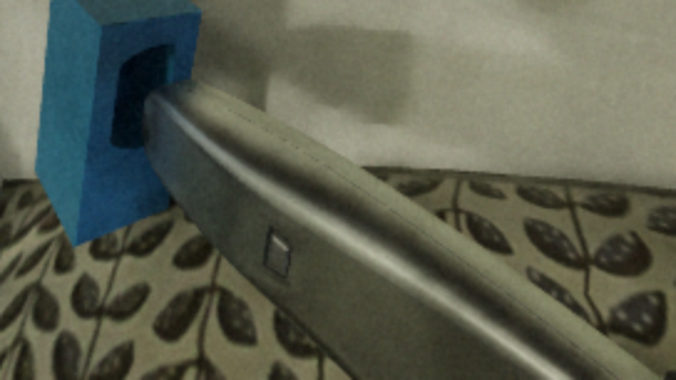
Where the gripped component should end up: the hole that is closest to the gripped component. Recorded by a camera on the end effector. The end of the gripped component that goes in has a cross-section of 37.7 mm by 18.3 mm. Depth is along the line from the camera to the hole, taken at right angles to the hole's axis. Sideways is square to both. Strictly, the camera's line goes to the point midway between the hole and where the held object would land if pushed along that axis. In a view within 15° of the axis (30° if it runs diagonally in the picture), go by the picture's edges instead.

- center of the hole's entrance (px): (143, 99)
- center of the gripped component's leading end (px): (153, 109)
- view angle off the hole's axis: 46°
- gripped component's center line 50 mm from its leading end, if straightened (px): (238, 206)
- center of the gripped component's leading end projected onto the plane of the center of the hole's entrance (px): (150, 105)
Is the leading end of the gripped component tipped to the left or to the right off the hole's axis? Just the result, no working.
left
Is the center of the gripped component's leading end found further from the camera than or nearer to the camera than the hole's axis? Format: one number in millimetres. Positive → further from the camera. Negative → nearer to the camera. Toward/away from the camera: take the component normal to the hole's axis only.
5.0
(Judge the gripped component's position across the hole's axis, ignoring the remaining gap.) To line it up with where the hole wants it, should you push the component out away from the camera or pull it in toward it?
Pull in
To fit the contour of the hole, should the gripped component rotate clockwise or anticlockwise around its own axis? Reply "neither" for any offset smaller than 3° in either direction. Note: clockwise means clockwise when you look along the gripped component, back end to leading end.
neither
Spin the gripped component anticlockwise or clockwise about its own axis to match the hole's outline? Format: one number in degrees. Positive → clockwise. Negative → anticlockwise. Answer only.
1
